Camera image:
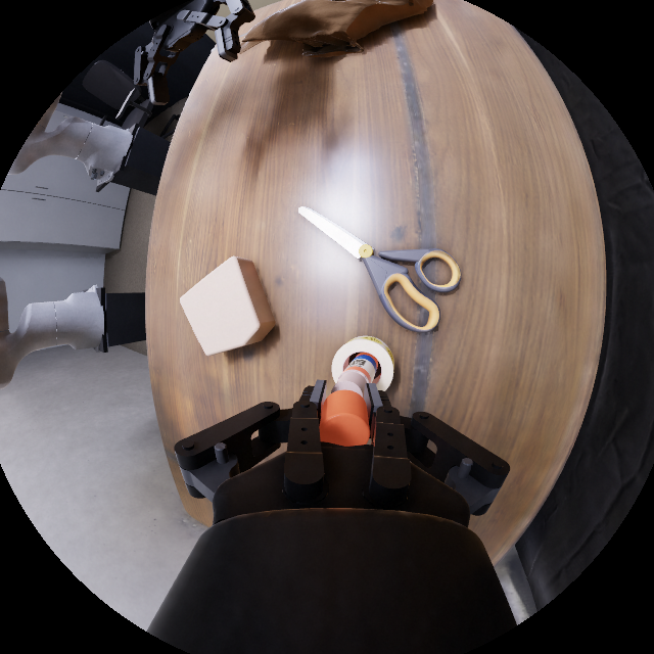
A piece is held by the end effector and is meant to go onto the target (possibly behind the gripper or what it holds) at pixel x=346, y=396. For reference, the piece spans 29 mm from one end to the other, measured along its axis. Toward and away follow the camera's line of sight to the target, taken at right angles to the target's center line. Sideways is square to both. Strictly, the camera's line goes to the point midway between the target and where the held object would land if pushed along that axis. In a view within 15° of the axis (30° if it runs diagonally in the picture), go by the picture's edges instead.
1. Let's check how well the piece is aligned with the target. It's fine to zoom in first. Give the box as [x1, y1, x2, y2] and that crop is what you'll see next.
[280, 340, 400, 460]
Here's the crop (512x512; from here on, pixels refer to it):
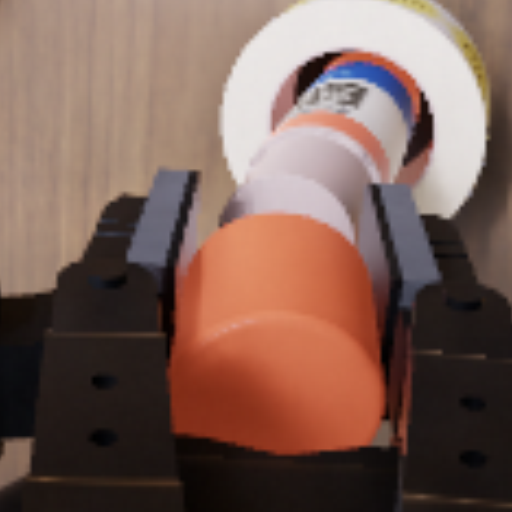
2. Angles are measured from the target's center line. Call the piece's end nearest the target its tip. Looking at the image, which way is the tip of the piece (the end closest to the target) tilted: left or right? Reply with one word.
left
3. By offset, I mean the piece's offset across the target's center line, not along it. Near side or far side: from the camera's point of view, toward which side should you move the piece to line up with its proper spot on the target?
Far side
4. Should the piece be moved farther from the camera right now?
Yes
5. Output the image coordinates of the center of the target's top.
x=285, y=240
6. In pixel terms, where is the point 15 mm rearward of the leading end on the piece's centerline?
x=276, y=350
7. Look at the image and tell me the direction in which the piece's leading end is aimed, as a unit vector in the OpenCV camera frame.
[0.08, -0.17, 0.98]
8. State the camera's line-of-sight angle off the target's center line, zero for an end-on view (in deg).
25°
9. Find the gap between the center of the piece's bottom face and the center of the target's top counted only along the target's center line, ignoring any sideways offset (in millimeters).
28 mm
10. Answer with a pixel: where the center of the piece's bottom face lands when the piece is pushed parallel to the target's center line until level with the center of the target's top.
x=314, y=227
